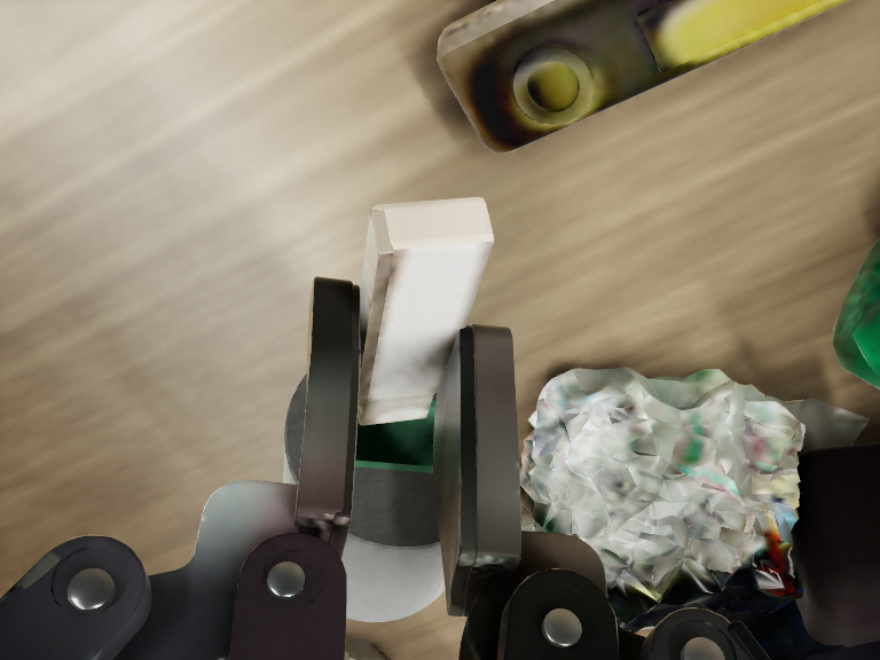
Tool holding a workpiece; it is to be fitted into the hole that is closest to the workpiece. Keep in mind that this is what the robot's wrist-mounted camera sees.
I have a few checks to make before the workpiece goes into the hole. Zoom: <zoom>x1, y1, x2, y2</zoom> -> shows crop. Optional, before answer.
<zoom>210, 250, 470, 510</zoom>
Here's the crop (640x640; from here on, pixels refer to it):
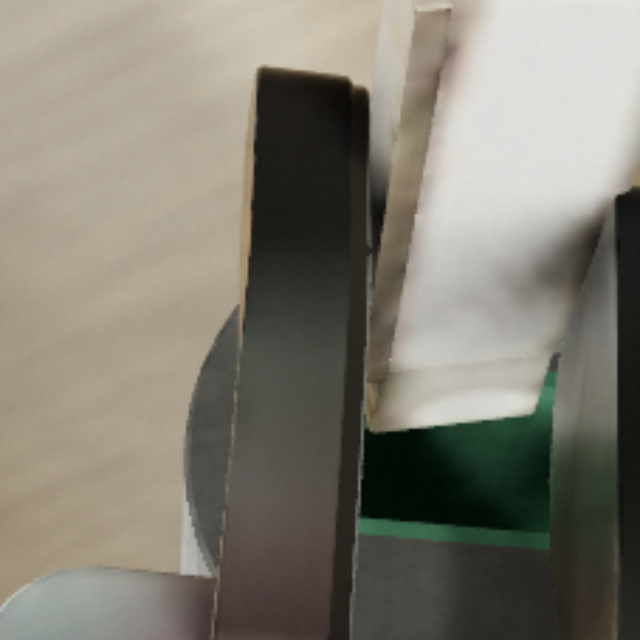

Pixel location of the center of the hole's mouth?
(474, 453)

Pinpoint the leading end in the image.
(447, 395)

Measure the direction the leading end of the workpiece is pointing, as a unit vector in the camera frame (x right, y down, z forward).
[-0.13, 0.45, 0.88]

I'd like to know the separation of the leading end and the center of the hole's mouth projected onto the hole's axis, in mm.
8

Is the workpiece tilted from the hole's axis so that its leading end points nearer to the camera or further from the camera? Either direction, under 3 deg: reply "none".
none

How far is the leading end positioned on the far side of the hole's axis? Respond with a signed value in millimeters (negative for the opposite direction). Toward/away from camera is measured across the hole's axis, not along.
0

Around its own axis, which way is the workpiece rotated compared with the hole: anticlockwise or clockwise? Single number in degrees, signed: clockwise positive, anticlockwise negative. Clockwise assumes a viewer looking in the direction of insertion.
-14.7

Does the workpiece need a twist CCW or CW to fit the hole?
It needs a 14.7° twist CW.

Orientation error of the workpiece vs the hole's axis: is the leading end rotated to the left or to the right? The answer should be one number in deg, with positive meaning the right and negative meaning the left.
0.5

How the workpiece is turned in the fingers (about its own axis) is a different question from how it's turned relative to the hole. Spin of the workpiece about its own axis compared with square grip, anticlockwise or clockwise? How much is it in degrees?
12.3 deg anticlockwise
